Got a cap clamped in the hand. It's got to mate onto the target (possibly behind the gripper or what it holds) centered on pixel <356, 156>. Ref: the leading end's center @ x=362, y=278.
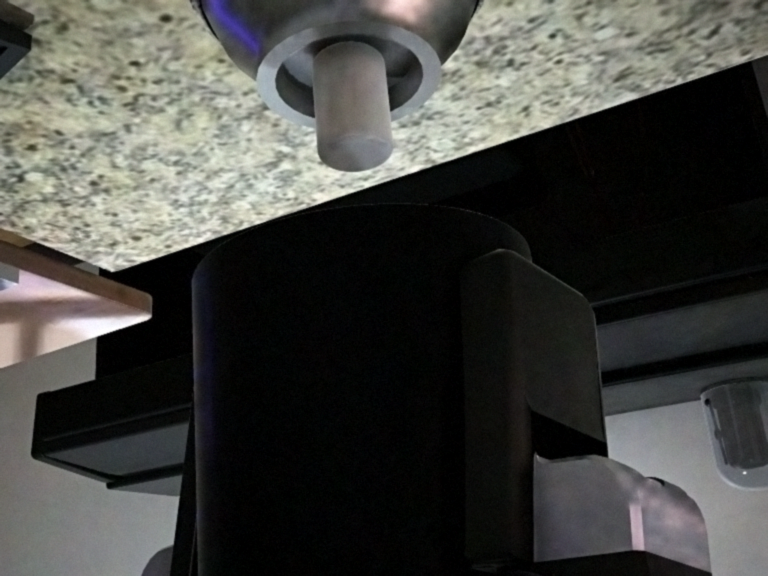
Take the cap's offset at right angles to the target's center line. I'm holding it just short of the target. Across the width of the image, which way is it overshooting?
To the left.
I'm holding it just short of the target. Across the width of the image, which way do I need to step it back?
To the right.
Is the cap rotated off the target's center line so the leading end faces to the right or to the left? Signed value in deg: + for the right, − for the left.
0
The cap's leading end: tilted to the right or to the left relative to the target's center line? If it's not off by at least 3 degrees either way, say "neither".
neither
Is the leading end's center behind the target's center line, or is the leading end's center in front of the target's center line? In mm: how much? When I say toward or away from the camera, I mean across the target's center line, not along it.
4.7 mm behind
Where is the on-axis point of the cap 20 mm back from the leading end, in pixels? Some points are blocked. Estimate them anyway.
x=375, y=406
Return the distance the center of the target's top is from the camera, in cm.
13.5 cm
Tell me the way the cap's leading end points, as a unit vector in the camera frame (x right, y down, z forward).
[-0.10, -0.93, 0.35]
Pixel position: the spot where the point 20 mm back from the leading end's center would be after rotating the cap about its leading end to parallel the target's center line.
x=373, y=406
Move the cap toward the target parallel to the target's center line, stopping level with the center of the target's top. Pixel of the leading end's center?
x=353, y=171
